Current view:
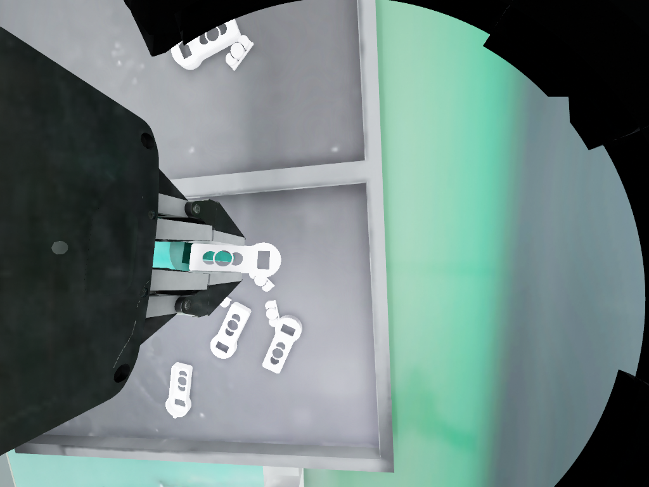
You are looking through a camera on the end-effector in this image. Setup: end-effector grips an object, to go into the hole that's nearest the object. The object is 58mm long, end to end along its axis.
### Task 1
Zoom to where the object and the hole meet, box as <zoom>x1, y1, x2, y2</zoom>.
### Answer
<zoom>130, 160, 290, 320</zoom>
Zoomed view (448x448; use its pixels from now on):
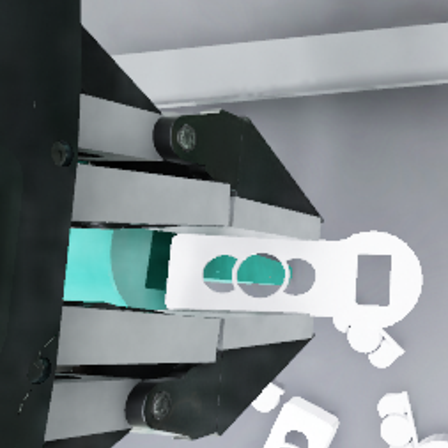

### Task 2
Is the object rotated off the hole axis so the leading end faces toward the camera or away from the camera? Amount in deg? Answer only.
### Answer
Toward, 22°

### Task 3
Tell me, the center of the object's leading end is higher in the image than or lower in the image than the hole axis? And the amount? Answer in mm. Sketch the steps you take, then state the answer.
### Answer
Leading end at (172, 272), hole at (163, 249)
Gap along the axis ≈ 3.2 mm
Pushed straight in, it lands at (160, 272)
Its miss has a component of 22.9 px down in the image
Scale that way ≈ 4.23 px/mm
Offset = 22.9 / 4.23 = 5.4 mm
Final answer: Lower, 5.4 mm

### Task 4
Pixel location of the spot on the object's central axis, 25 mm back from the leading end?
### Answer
(285, 277)

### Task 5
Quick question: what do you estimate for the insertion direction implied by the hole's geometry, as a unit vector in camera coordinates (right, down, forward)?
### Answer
[-0.99, -0.04, 0.12]

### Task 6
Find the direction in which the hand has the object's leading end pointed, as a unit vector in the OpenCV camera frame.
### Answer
[-0.96, -0.06, -0.26]

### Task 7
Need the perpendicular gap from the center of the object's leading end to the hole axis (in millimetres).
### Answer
5.4 mm
